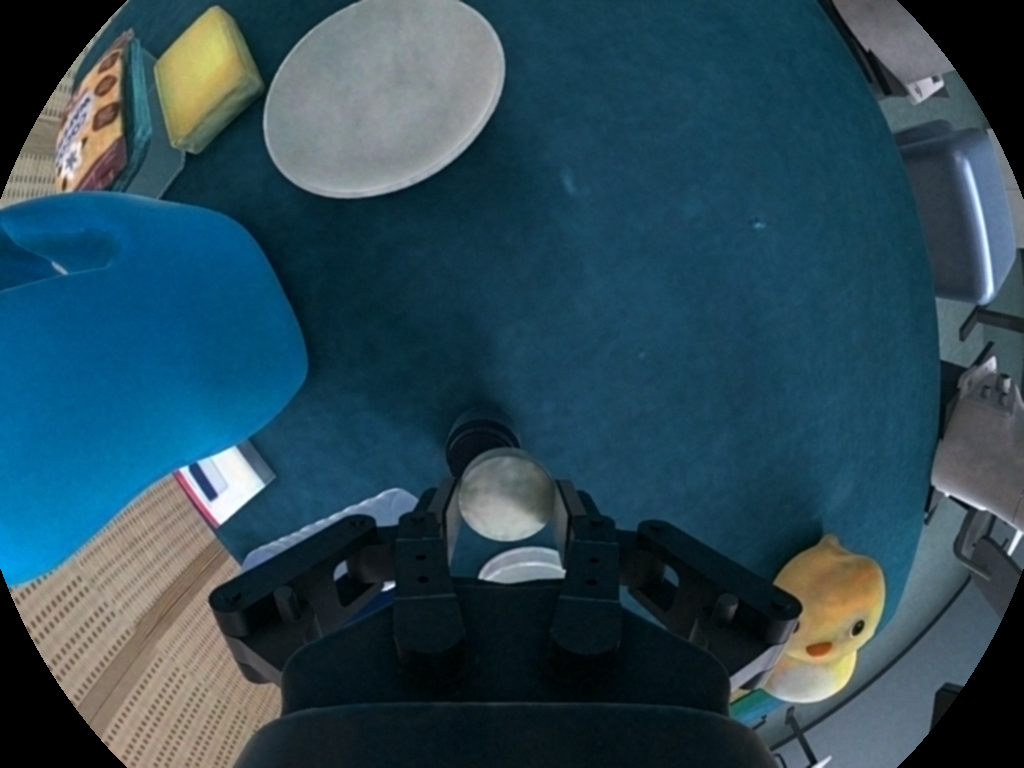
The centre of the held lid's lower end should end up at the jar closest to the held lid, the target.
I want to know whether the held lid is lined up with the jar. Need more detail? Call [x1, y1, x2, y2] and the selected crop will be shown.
[400, 420, 610, 630]
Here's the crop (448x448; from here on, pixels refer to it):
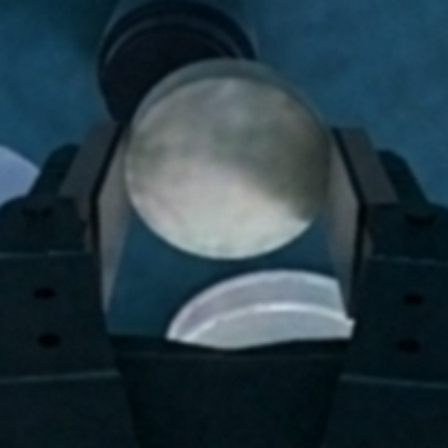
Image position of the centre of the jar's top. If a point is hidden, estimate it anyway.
(174, 95)
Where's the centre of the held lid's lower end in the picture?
(228, 149)
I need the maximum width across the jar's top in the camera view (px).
147
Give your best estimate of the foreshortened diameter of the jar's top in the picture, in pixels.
128
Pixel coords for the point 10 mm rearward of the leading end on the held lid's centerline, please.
(227, 173)
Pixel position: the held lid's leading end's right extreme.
(326, 155)
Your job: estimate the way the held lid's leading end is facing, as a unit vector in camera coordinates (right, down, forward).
[-0.01, -0.18, 0.98]
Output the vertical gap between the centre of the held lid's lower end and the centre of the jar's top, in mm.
27.1
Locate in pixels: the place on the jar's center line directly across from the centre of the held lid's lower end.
(166, 156)
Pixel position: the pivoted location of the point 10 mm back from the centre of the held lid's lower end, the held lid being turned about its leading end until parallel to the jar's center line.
(228, 176)
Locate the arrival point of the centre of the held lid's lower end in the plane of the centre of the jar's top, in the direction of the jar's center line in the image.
(228, 89)
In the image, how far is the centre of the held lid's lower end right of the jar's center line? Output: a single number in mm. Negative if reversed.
12.4
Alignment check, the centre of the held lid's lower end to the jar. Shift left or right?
left
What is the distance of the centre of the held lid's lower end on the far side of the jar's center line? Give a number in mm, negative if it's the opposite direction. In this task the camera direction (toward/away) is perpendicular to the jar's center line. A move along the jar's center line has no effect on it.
-2.6
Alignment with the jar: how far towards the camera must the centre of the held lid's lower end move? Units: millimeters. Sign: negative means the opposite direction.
-2.6
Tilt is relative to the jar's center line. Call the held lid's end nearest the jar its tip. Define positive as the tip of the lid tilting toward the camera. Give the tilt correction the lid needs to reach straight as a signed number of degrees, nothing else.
4
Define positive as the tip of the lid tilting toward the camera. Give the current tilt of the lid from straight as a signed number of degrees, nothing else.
-4
